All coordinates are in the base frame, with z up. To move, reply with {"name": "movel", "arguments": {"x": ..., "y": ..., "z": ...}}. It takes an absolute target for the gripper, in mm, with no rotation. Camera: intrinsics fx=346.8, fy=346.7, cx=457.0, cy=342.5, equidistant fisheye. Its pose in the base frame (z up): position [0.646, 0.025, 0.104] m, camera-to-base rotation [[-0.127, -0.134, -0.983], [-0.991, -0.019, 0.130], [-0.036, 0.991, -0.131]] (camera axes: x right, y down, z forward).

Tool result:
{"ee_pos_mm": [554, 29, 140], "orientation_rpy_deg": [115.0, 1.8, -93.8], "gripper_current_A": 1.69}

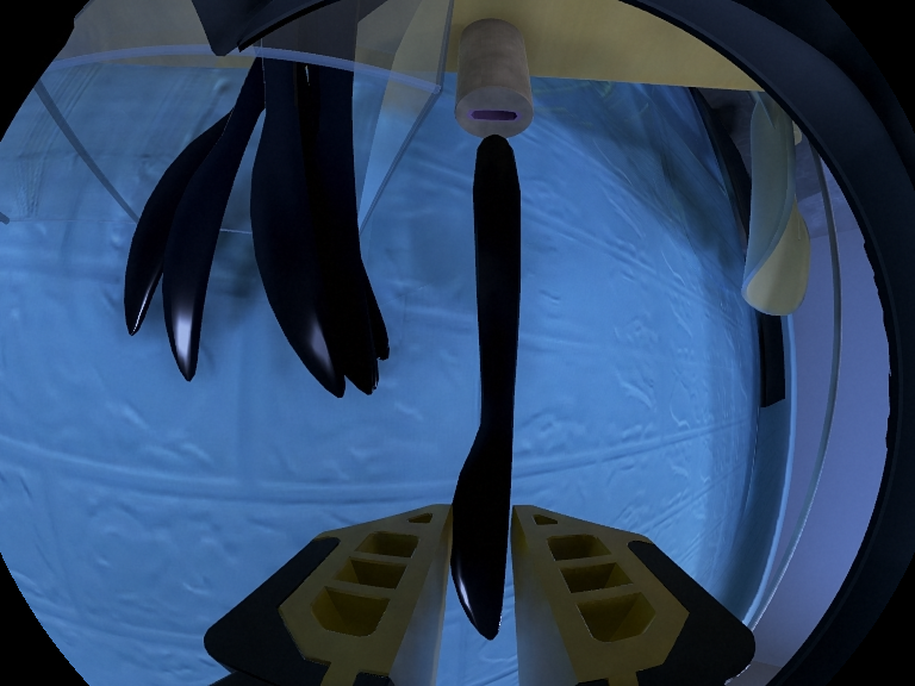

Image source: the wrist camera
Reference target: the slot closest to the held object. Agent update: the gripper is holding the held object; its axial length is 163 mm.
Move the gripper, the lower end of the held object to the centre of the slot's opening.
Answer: {"name": "movel", "arguments": {"x": 549, "y": 29, "z": 124}}
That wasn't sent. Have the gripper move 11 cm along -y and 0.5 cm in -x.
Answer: {"name": "movel", "arguments": {"x": 549, "y": -81, "z": 140}}
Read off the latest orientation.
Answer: [115.0, 1.8, -93.8]
